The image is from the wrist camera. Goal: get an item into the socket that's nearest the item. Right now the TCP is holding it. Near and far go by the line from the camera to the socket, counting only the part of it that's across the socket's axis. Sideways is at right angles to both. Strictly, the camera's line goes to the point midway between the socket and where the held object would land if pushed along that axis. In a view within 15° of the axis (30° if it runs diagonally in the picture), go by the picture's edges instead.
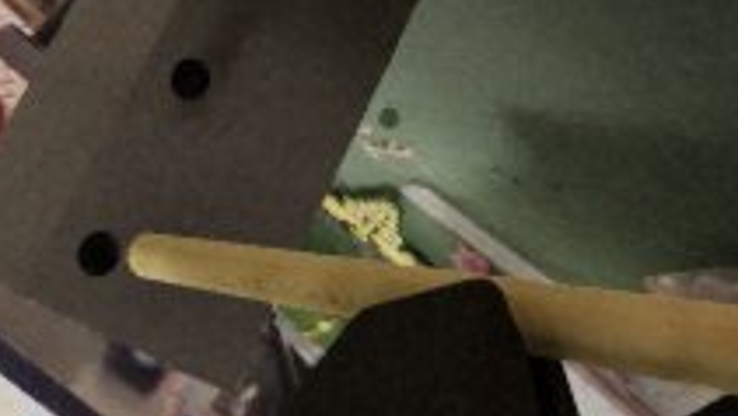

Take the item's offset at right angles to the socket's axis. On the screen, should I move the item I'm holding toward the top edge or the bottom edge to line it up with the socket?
bottom
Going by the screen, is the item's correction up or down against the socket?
The correction is down on the screen.
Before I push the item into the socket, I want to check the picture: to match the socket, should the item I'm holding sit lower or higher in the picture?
lower
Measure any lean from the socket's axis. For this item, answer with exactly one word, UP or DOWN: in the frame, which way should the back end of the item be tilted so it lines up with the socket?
DOWN
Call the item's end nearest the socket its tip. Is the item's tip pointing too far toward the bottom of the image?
Yes
